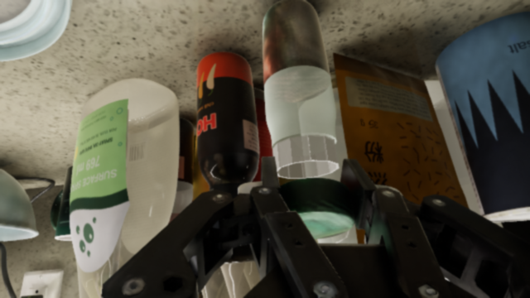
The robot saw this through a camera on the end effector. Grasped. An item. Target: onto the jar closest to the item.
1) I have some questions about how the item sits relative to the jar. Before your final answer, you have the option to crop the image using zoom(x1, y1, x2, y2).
zoom(250, 110, 390, 250)
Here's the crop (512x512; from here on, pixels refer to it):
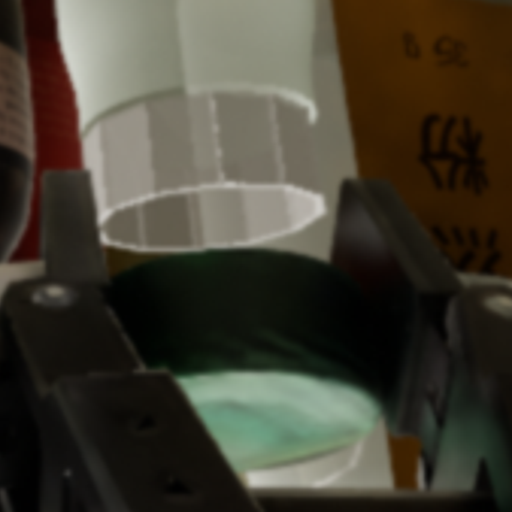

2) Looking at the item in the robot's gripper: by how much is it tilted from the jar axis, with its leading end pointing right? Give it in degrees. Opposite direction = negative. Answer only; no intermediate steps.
1

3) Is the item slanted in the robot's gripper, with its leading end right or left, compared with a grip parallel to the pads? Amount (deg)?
0°

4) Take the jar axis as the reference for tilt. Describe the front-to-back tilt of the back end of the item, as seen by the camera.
Leaning toward the camera

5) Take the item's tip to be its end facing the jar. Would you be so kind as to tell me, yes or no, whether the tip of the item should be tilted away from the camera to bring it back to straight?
No

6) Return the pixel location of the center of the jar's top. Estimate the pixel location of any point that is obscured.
[207, 220]

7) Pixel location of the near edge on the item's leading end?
[213, 244]

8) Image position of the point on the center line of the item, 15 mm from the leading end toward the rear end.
[230, 412]

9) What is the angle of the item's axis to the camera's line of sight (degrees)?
65°

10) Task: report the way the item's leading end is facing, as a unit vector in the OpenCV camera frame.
[-0.01, -0.83, 0.56]

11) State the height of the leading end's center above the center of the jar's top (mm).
15 mm

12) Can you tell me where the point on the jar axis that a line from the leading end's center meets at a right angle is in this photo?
[219, 318]
